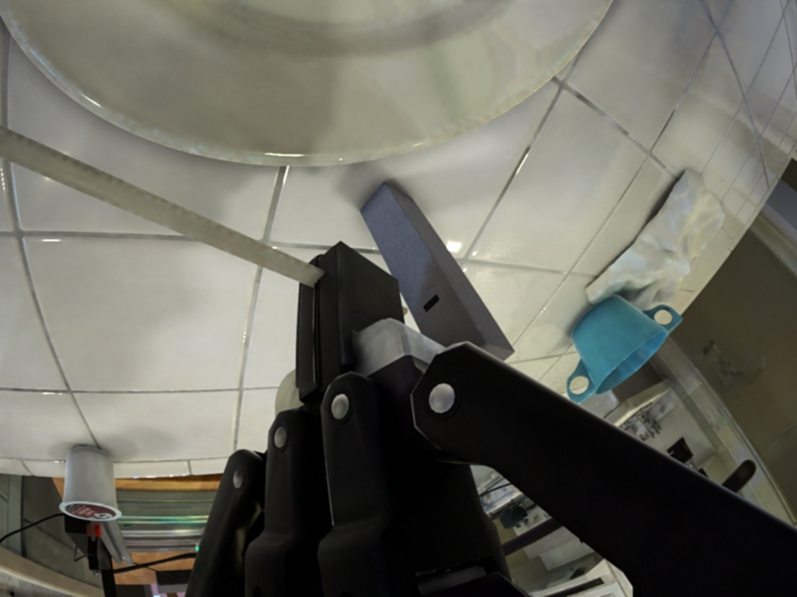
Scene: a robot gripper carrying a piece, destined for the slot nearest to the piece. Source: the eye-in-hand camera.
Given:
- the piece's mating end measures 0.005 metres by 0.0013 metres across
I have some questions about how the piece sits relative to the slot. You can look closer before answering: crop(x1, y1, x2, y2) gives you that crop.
crop(380, 270, 480, 370)
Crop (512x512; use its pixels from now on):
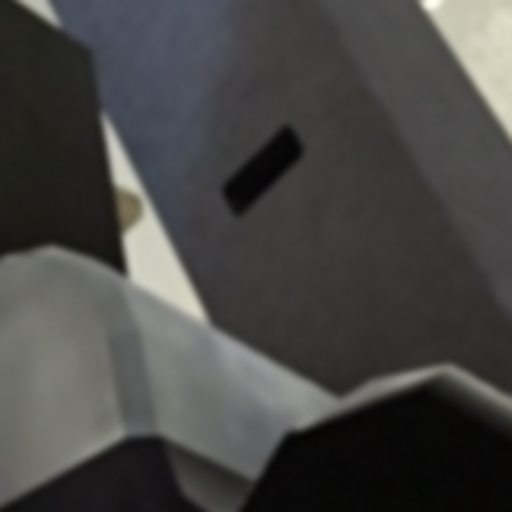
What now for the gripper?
Swing the piece's tail end 3° down in the image and 5° away from the camera, pivoting on its leading end. Shift the piece 0.0061 m up in the image and 0.0023 m away from the camera. Then push it straight in.
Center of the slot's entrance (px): [262, 170]
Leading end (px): [117, 229]
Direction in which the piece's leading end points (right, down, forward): [0.61, 0.28, 0.75]
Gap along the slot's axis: 0.0125 m
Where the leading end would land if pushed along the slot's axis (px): [256, 272]
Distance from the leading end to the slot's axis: 0.0065 m
